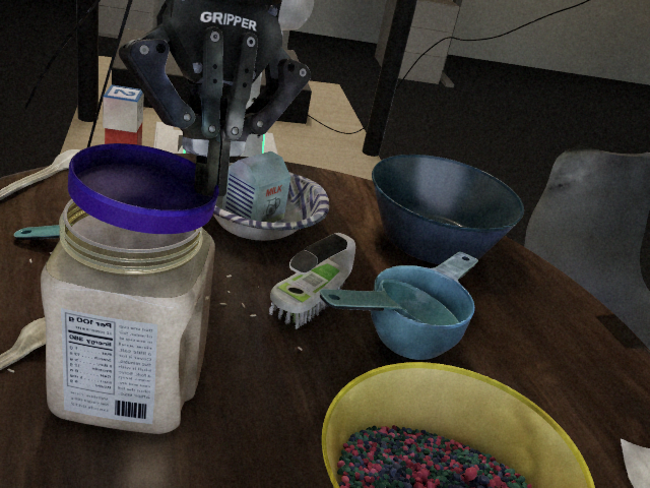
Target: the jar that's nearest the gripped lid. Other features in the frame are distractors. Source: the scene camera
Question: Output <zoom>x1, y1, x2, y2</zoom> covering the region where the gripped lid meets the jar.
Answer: <zoom>10, 60, 320, 370</zoom>
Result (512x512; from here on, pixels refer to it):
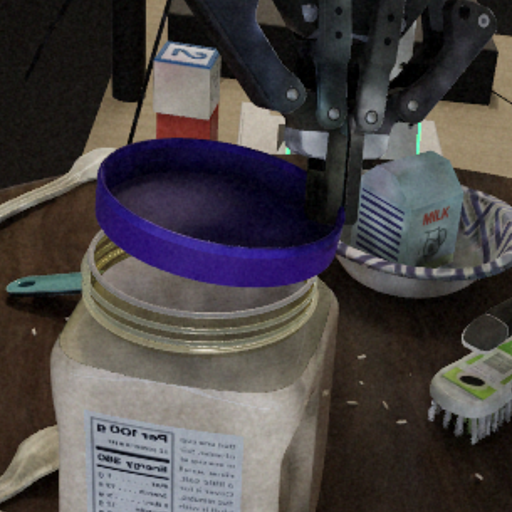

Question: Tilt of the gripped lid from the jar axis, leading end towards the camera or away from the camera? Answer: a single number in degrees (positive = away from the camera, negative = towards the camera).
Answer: -1.2

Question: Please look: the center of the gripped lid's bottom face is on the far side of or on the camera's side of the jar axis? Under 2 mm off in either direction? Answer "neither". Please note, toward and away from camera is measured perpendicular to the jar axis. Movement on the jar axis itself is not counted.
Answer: Far side

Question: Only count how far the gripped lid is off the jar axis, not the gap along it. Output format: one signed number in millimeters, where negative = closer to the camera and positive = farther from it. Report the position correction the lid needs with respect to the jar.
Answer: -7

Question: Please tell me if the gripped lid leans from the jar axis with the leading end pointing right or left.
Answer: Left

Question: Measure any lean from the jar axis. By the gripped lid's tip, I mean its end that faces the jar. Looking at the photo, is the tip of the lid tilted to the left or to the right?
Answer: To the left.

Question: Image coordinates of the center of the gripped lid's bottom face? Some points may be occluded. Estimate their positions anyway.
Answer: [219, 228]

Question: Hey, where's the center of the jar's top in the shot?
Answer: [206, 253]

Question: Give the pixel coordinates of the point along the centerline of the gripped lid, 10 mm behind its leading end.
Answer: [223, 206]

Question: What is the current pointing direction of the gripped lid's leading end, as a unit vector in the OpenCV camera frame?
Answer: [-0.28, 0.84, 0.46]

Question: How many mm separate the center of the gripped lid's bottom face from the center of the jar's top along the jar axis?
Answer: 7 mm

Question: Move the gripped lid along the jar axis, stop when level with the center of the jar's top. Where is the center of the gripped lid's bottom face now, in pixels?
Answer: [218, 244]

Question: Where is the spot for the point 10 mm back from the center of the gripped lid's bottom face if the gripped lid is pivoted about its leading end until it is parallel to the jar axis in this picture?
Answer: [220, 206]

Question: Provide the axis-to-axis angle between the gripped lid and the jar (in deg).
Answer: 7.0
